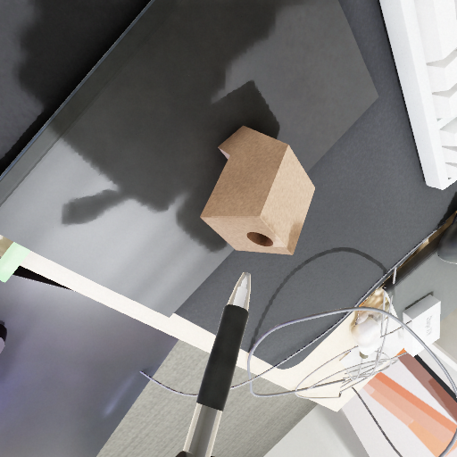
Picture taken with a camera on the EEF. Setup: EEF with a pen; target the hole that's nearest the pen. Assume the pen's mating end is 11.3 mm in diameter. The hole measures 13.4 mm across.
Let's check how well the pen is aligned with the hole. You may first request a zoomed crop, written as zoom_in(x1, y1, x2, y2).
zoom_in(180, 200, 350, 370)
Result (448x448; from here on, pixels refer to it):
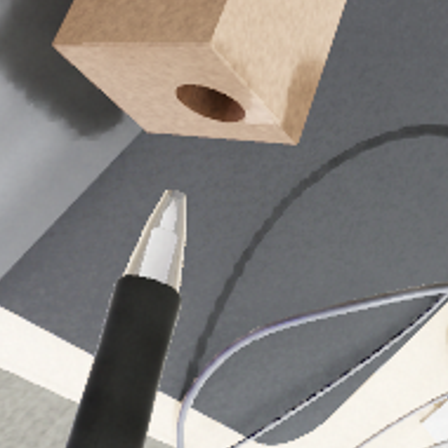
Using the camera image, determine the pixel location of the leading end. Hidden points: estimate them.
(176, 193)
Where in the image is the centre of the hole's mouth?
(210, 103)
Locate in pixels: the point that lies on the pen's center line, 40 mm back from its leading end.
(109, 433)
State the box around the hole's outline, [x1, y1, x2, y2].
[175, 84, 245, 122]
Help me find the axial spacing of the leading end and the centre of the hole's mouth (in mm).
18.3 mm
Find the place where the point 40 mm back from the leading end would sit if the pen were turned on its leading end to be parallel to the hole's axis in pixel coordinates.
(85, 426)
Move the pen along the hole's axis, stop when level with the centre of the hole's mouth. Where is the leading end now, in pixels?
(211, 103)
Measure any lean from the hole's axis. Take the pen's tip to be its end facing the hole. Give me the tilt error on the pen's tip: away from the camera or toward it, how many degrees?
Away from the camera, 6°
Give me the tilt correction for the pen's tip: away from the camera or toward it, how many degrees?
Toward the camera, 6°
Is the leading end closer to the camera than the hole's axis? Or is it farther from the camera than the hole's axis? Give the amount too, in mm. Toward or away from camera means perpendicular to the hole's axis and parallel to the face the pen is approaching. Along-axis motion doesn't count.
closer, 0.3 mm
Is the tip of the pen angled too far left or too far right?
Too far left
